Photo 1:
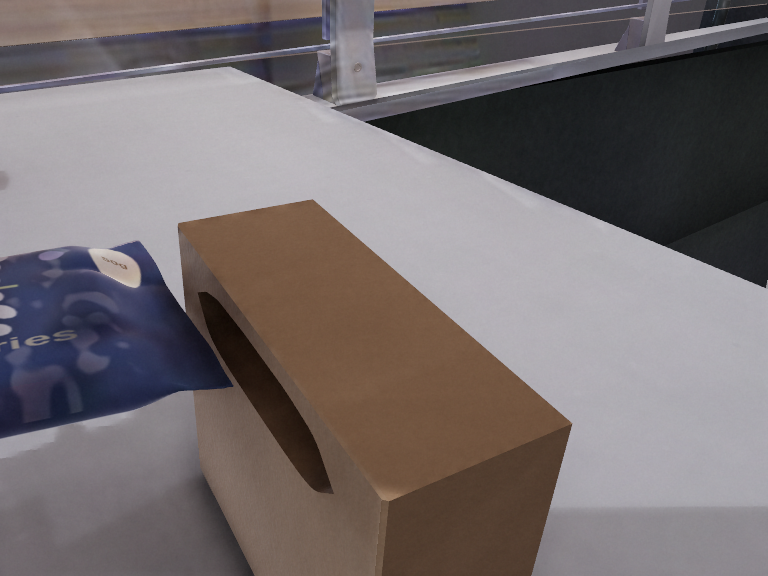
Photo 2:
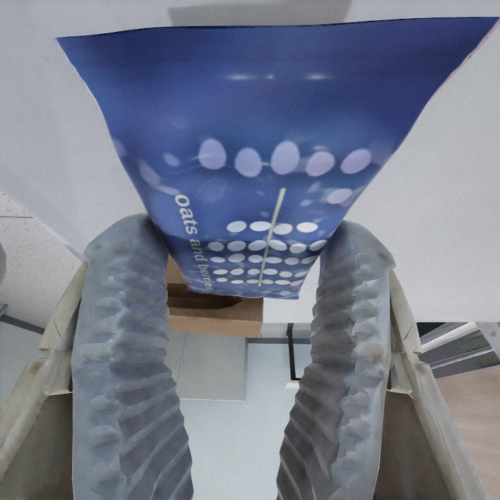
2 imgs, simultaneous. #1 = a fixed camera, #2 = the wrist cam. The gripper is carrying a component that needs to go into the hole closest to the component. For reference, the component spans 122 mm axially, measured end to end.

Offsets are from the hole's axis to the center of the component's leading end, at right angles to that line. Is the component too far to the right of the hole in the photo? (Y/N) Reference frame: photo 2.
Y
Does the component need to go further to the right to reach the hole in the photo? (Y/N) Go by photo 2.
N
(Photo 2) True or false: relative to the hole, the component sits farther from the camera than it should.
False
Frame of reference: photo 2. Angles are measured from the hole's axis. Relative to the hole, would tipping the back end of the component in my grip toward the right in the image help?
Yes
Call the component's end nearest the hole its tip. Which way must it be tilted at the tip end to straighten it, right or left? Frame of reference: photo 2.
left
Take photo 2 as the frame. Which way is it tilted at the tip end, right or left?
right
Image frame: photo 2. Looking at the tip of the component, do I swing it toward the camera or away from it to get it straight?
Toward
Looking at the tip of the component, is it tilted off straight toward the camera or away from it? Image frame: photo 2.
Away
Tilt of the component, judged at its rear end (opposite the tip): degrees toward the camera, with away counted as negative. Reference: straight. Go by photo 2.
5°
